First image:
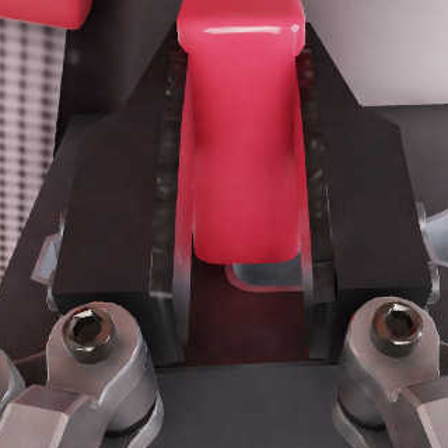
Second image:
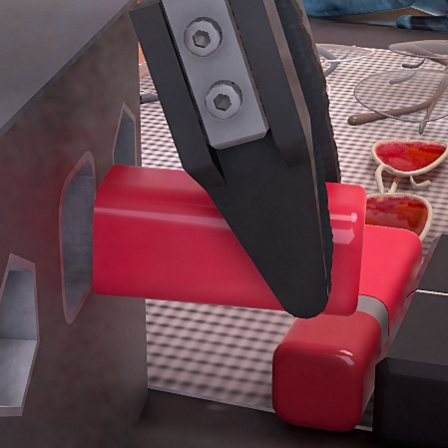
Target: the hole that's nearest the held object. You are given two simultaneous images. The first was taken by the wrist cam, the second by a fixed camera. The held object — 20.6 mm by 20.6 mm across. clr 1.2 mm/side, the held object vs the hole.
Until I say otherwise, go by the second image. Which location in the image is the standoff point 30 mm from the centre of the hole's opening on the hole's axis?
(253, 243)
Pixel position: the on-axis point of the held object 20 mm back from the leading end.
(217, 237)
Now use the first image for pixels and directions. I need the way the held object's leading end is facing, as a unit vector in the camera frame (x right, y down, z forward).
[0.00, 0.86, 0.51]
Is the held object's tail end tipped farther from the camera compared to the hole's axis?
yes
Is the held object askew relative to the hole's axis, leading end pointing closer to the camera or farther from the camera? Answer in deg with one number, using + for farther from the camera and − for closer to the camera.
-2
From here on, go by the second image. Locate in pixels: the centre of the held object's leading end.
(106, 228)
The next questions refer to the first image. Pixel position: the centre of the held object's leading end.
(247, 232)
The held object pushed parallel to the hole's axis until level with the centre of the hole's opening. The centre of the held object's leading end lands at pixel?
(247, 242)
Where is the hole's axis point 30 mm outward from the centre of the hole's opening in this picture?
(291, 112)
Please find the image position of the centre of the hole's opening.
(290, 247)
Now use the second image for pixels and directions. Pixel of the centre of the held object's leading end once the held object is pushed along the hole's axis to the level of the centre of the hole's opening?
(91, 227)
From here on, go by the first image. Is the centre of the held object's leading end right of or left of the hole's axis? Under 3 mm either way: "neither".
left
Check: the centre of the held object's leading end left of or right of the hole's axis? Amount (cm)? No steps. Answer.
0.9 cm left
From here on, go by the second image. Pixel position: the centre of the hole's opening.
(79, 235)
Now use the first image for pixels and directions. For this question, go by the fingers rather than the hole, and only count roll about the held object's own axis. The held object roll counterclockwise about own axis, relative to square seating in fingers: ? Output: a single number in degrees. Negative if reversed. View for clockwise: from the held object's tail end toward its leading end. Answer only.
-1
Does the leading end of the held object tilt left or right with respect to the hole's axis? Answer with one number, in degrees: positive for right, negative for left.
0
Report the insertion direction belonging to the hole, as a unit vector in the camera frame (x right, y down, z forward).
[0.00, 0.84, 0.55]
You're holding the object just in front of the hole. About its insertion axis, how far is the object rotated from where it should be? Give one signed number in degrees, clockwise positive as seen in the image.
+2°
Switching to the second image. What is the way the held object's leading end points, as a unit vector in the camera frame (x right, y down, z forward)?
[-1.00, -0.09, 0.04]
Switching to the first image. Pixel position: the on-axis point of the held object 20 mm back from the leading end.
(245, 142)
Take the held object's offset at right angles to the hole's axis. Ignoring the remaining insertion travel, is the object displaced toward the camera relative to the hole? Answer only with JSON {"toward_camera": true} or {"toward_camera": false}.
{"toward_camera": false}
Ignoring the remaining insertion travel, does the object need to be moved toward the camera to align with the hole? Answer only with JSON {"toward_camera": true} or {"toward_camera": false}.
{"toward_camera": true}
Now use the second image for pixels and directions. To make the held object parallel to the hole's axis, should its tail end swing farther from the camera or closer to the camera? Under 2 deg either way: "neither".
neither
